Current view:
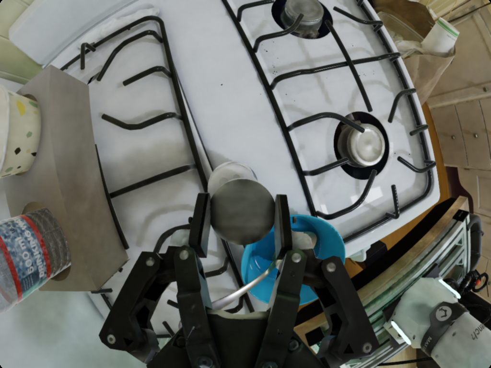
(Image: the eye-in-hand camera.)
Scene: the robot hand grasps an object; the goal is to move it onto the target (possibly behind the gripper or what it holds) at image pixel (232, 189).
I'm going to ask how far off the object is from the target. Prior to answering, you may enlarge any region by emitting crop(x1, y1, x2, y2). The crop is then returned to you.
crop(180, 160, 300, 280)
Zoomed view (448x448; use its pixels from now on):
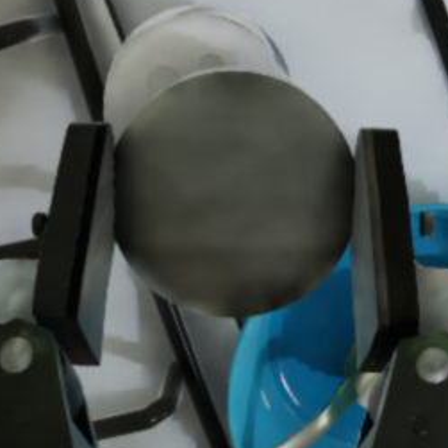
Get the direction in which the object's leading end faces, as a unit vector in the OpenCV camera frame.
[-0.01, -0.09, 1.00]
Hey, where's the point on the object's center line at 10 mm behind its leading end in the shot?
(232, 195)
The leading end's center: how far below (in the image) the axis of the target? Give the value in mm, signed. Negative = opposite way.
12.5
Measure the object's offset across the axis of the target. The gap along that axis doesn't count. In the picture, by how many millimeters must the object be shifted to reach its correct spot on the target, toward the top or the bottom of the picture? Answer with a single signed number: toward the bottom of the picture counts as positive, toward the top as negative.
-12.5 mm
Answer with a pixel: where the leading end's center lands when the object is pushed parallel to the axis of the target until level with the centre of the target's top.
(233, 168)
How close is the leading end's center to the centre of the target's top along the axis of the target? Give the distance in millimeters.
Unclear from nearly end-on: probably 3 to 20 mm. A look from the side would settle it.
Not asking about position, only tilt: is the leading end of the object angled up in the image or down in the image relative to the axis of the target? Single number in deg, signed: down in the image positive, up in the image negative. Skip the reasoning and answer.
1
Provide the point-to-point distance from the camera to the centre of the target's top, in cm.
16.2 cm
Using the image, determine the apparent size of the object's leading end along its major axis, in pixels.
232 px
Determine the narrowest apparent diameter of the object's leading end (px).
226 px
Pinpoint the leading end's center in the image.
(232, 183)
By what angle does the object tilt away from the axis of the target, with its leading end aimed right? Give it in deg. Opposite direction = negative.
0
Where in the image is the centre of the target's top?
(195, 108)
